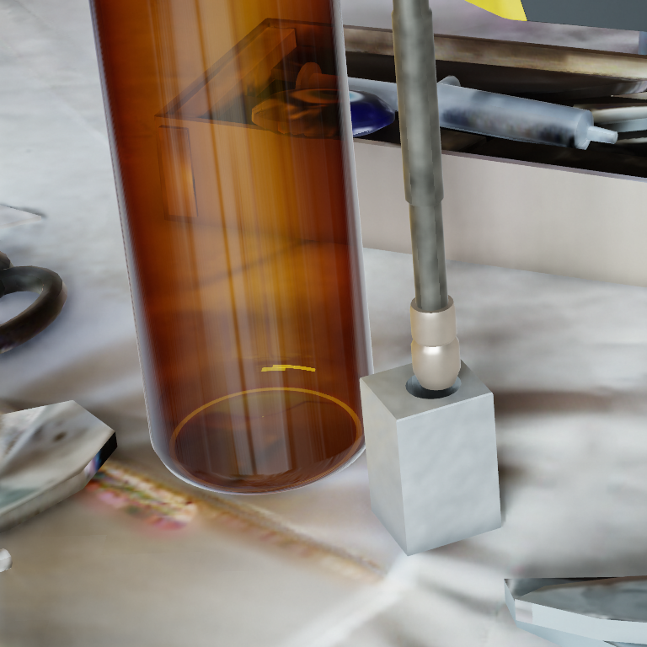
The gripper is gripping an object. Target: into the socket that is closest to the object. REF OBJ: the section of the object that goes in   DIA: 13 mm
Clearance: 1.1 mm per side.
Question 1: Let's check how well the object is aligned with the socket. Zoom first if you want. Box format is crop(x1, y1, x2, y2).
crop(370, 240, 570, 440)
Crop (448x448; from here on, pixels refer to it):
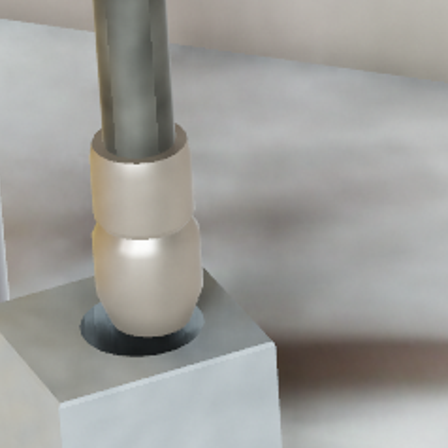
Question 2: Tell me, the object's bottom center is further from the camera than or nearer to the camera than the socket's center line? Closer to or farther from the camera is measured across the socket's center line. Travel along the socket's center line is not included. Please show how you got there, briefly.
Bottom at (152, 323), socket at (141, 323)
Gap along the axis ≈ 0.9 mm
Pushed straight in, it lands at (152, 329)
Its miss has a component of 6.1 px nearer to the camera
Scale that way ≈ 4.26 px/mm
Offset = 6.1 / 4.26 = 1.4 mm
Answer: nearer
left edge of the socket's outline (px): (79, 328)
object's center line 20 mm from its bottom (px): (142, 181)
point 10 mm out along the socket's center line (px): (136, 253)
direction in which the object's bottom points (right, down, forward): [0.08, 0.87, 0.49]
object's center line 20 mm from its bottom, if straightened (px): (141, 181)
